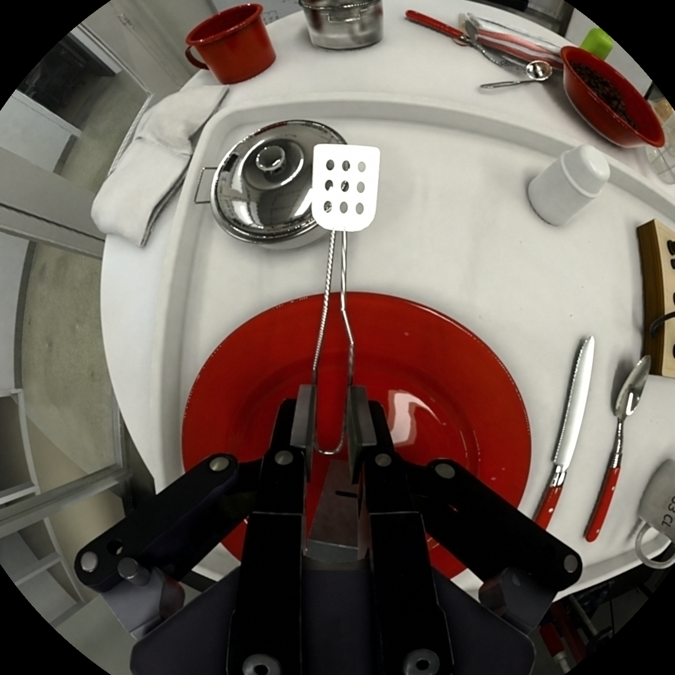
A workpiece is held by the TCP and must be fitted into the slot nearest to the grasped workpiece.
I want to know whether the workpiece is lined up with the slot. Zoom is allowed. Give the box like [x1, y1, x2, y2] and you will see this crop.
[220, 350, 400, 530]
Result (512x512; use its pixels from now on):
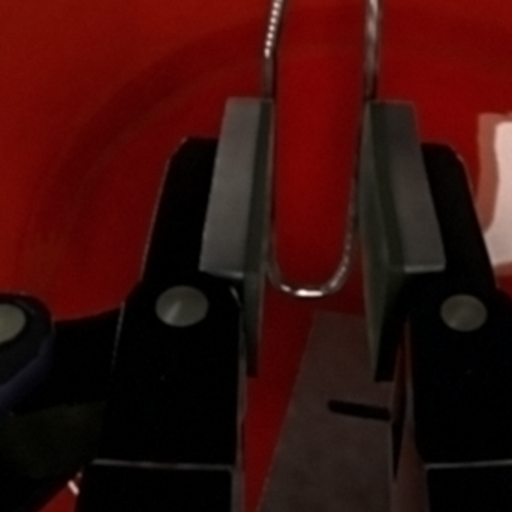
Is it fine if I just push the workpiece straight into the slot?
No. Roll the workpiece 10° clockwise, as seen from its rear end. Shift the workpiece 14.1 mm right and 4.8 mm to the near side. Then slide it straight in.
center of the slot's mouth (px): (371, 412)
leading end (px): (305, 296)
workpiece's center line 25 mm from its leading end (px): (314, 174)
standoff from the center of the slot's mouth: 23.1 mm
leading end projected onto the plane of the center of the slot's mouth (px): (298, 385)
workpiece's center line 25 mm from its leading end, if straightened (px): (314, 176)
